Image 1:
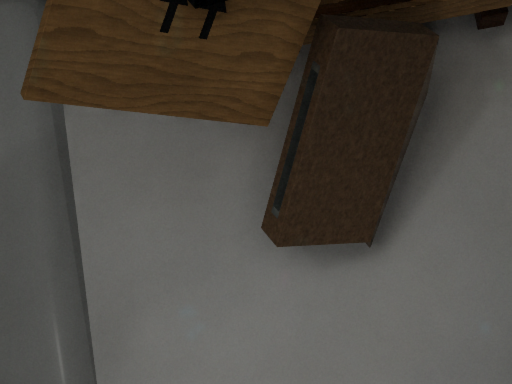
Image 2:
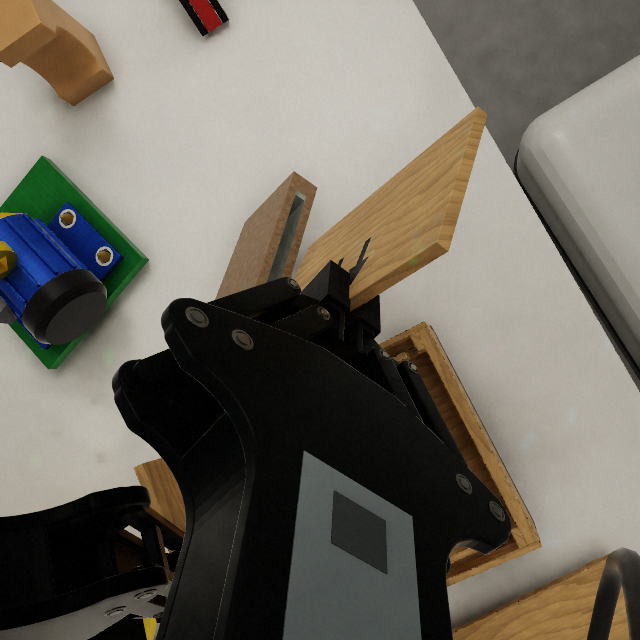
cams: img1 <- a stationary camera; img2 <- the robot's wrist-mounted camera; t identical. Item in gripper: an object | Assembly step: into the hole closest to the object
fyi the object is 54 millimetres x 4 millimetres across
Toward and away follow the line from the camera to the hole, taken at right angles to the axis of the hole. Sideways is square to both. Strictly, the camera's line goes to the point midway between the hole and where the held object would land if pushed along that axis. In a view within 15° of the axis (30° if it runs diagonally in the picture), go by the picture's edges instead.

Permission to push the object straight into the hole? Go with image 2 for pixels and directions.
Not yet. Tilt the object's back end 6° away from the camera, pivoting on its leading end. Turn it 5° counterclockwise, as seen from its back end. Shift the object 17 mm up in the image and 25 mm away from the camera. Then slide it straight in.
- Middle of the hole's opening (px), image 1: (294, 142)
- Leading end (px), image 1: (293, 57)
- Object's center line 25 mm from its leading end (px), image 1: (232, 47)
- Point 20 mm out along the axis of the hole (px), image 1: (245, 141)
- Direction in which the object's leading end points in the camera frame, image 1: [0.83, 0.05, 0.55]
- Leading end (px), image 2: (289, 301)
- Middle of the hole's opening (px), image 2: (285, 243)
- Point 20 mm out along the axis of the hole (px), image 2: (314, 216)
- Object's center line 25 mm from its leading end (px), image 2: (326, 274)
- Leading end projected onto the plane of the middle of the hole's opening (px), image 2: (280, 308)
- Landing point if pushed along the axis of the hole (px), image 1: (308, 57)
